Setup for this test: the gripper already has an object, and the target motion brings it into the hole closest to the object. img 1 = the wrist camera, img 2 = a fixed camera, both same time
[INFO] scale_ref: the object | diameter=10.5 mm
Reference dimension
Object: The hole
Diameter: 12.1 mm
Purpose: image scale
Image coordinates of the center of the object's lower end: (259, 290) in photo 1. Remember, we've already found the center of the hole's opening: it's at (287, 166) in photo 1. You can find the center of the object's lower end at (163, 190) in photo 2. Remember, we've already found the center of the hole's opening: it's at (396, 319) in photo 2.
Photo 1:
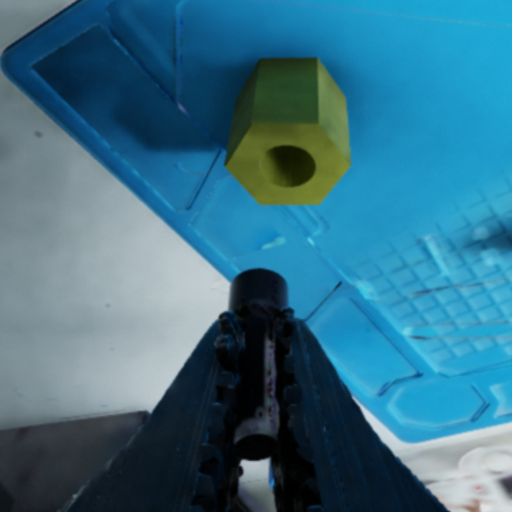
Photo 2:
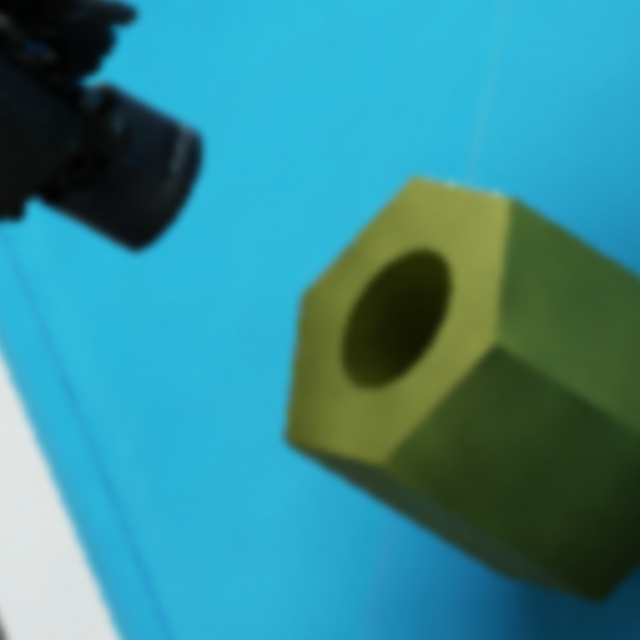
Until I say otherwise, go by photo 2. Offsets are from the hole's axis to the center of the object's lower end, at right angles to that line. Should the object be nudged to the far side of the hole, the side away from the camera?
Yes
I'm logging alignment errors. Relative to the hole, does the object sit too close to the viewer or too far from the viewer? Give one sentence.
It sits too close to the viewer.
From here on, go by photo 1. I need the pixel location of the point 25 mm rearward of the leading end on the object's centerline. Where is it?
(257, 427)
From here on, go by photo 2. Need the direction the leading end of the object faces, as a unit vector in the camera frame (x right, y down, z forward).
[0.80, 0.44, 0.42]
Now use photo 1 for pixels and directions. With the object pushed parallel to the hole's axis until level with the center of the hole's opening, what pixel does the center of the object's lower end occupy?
(268, 178)
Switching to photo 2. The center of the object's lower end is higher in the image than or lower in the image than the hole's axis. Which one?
Lower
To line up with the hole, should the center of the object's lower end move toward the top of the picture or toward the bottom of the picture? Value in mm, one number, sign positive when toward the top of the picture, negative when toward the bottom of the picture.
+1.0
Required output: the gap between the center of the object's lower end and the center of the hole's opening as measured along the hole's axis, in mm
27.9 mm
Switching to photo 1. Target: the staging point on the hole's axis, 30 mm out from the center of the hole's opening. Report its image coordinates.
(281, 288)
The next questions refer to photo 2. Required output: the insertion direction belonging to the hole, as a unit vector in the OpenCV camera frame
[0.69, 0.44, 0.57]
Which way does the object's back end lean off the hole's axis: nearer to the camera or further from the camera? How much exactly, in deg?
Further, 10°
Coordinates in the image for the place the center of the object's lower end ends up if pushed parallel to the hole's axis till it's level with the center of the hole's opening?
(422, 351)
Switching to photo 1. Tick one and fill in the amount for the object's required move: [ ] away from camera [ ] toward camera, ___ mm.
Toward camera, 3.9 mm
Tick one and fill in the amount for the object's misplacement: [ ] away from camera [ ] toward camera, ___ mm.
Away from camera, 3.9 mm
